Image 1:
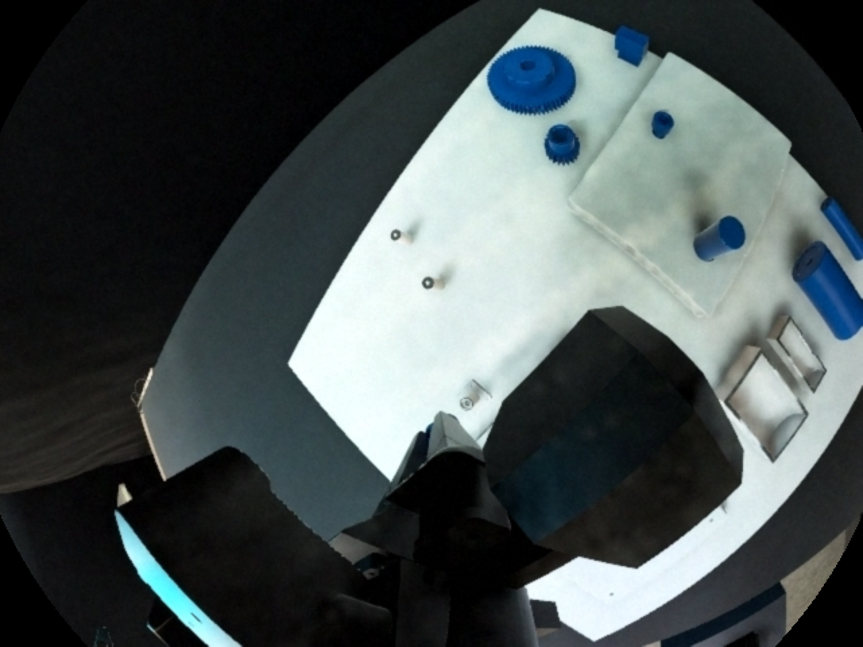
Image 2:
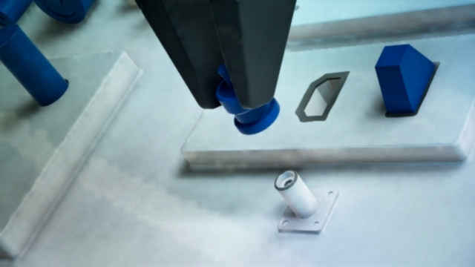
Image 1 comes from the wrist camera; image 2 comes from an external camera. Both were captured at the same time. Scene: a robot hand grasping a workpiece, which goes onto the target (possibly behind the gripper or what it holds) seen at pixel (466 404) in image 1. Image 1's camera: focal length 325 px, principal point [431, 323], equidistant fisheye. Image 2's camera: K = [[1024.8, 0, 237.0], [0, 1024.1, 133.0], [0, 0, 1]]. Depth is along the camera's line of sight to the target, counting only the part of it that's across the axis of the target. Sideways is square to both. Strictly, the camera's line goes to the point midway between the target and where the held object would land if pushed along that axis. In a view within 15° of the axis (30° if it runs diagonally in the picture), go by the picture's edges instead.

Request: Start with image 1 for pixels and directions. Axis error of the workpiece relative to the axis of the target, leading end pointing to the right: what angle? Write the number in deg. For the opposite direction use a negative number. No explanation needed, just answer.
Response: 0

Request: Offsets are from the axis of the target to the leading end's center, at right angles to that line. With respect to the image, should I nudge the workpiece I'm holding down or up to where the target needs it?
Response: up

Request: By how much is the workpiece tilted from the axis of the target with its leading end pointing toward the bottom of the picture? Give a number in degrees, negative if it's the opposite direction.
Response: 0
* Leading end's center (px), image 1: [448, 426]
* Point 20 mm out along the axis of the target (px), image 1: [454, 413]
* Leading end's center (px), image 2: [259, 118]
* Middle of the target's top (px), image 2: [285, 179]
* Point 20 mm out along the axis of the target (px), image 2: [254, 137]
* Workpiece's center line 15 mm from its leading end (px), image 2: [234, 83]
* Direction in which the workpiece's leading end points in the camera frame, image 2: [0.50, 0.67, 0.55]
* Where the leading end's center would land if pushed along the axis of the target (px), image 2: [300, 174]
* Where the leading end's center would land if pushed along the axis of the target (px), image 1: [463, 412]

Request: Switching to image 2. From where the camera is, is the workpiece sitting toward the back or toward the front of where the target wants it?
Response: front
